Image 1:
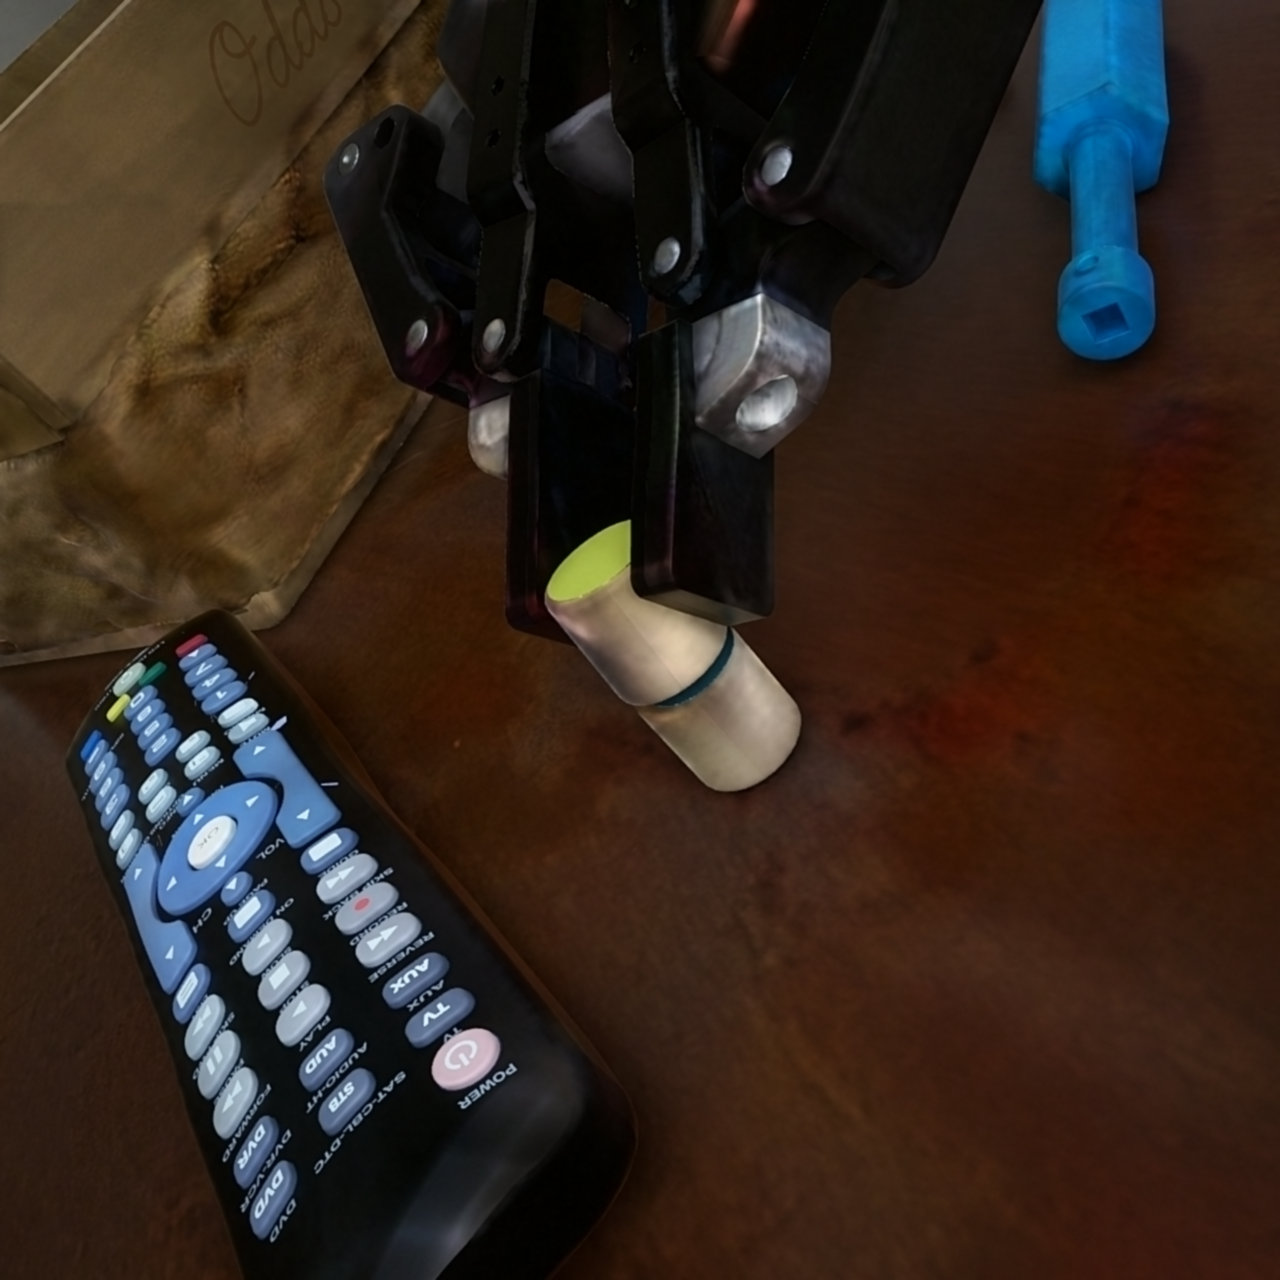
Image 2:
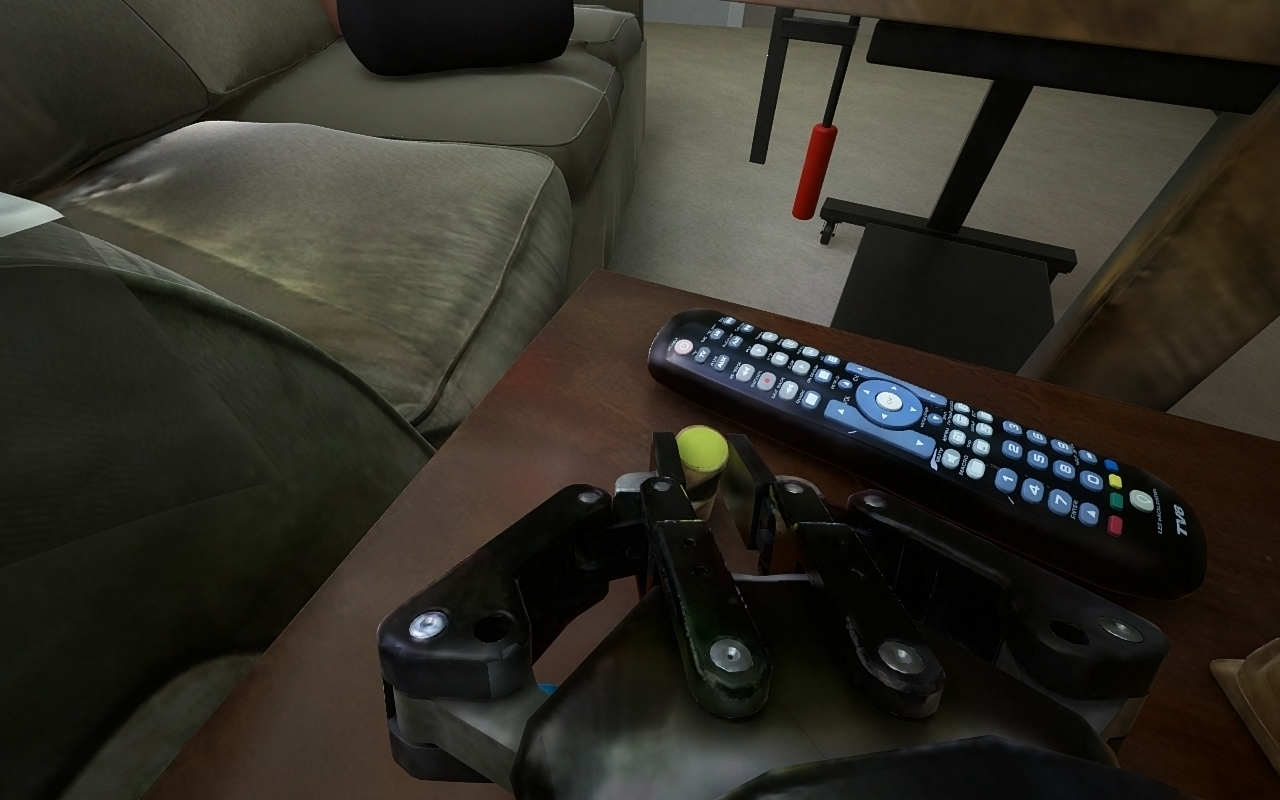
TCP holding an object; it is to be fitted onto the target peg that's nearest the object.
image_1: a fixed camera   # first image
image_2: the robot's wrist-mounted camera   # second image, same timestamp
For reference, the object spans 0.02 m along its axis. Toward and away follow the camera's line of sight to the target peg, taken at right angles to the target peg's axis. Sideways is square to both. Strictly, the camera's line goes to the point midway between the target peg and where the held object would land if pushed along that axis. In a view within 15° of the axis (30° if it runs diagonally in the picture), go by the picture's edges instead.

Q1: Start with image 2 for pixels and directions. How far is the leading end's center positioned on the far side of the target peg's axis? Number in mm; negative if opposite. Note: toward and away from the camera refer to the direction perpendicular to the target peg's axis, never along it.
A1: 0.4
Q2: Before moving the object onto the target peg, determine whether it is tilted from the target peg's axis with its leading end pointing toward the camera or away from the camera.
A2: away
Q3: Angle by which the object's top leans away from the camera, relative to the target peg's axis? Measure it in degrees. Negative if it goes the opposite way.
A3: -5
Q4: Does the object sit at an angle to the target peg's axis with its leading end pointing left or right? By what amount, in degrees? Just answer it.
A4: left, 3°
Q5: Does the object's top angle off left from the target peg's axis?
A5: no
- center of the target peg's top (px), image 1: (680,665)
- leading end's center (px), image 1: (674,660)
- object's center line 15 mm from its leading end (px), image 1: (614,584)
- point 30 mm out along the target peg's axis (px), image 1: (554,524)
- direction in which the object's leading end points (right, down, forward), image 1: [0.55, 0.70, 0.44]
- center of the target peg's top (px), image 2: (693,479)
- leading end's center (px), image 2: (692,475)
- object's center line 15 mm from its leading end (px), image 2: (699,453)
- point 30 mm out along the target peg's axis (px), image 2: (703,425)
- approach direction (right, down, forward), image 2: [-0.04, 0.69, 0.72]
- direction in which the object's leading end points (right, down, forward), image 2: [-0.07, 0.61, 0.79]
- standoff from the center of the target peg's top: 1.7 mm
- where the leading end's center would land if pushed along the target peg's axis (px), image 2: (692,478)
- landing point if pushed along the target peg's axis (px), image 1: (681,668)
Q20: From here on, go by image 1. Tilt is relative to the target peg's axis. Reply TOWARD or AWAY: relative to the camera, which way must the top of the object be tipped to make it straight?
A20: TOWARD
